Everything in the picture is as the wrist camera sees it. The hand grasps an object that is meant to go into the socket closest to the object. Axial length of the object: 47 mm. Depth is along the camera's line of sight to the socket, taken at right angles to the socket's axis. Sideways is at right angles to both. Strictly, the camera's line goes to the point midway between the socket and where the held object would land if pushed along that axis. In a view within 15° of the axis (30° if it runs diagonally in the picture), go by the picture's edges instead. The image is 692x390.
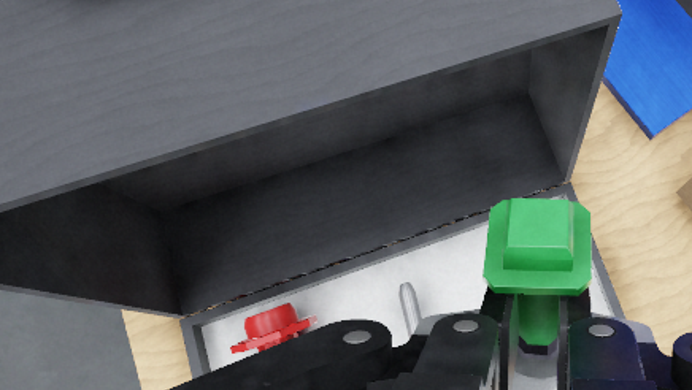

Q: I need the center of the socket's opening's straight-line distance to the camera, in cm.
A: 17.4 cm

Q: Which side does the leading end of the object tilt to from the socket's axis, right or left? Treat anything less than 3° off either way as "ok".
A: right

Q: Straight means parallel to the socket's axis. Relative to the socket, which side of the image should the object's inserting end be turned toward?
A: Left

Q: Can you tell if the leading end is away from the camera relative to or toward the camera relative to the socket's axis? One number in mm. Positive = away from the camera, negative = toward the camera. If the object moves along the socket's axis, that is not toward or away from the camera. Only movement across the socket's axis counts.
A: -0.3

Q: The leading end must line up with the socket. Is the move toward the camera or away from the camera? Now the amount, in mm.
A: away, 0.3 mm

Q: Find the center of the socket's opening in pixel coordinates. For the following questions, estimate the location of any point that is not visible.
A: (538, 325)

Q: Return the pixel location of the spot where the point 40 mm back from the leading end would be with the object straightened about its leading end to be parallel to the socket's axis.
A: (573, 262)

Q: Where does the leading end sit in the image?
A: (539, 322)

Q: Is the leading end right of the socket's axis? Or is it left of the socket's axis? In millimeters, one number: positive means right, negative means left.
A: -0.2

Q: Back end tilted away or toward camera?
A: away

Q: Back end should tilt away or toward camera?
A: toward

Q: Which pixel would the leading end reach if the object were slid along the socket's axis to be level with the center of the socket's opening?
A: (537, 325)

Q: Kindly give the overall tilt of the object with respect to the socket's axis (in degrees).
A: 13°
